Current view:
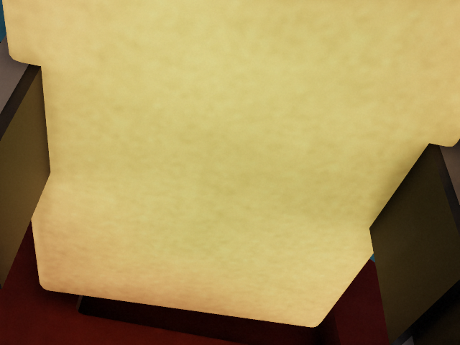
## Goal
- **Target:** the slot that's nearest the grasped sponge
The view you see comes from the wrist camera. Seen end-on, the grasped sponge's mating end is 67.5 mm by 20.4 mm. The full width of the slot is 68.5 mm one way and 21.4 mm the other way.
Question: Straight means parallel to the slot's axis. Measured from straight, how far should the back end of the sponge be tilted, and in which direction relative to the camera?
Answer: 15°, away from the camera

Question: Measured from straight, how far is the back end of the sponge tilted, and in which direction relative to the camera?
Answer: 15°, toward the camera

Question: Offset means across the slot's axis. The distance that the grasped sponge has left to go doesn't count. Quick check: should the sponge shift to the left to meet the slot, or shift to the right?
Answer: It should shift to the right.

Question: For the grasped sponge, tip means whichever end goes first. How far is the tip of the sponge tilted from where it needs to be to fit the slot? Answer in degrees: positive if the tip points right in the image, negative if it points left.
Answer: +2°

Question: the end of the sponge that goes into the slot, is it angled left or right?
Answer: right

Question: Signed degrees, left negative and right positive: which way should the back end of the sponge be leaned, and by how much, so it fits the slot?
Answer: +2°
